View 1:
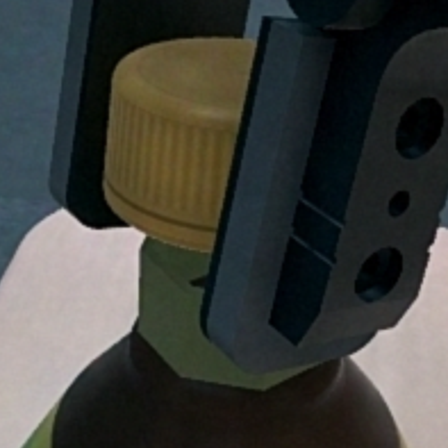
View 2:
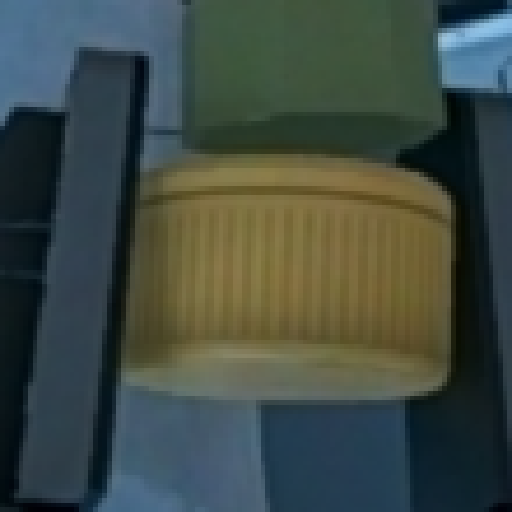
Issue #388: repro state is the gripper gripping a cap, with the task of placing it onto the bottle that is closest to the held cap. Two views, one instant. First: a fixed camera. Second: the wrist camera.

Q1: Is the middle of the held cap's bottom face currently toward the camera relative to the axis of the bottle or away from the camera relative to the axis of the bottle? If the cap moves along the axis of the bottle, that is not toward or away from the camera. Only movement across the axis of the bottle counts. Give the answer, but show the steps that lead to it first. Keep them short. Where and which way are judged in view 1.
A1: View 1: leading end at [234, 198], bottle at [246, 241]
View 2: leading end at [287, 194], bottle at [311, 138]
Let g be the gap along the axis, d the offset away from view 1's camera, and s the offset to the right in view 1
s ≈ -1.8 mm
In view 1 it looks 5.2 mm out along the axis: 0.82 g + 0.57 d = 5.2
In view 2 it looks 5.0 mm out along the axis: 0.98 g - 0.14 d - 0.11 s = 5.0
Solving: g = 5.1 mm, d = 1.7 mm
So: away
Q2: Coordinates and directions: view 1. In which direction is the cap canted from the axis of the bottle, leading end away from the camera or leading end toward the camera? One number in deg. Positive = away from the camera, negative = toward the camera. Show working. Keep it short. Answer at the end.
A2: If it were straight, the cap would be seen about 58° from end-on
It's seen about 65° from end-on
Its rear end leans 65 - 58 = 7° away from the camera, so its leading end points toward the camera
So: -7
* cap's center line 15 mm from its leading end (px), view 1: [243, 83]
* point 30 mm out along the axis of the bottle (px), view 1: [265, 17]
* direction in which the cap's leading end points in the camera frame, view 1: [-0.12, 0.90, 0.42]
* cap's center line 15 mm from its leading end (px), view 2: [279, 367]
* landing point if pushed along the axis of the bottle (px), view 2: [286, 139]
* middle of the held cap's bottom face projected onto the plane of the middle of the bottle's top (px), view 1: [232, 231]
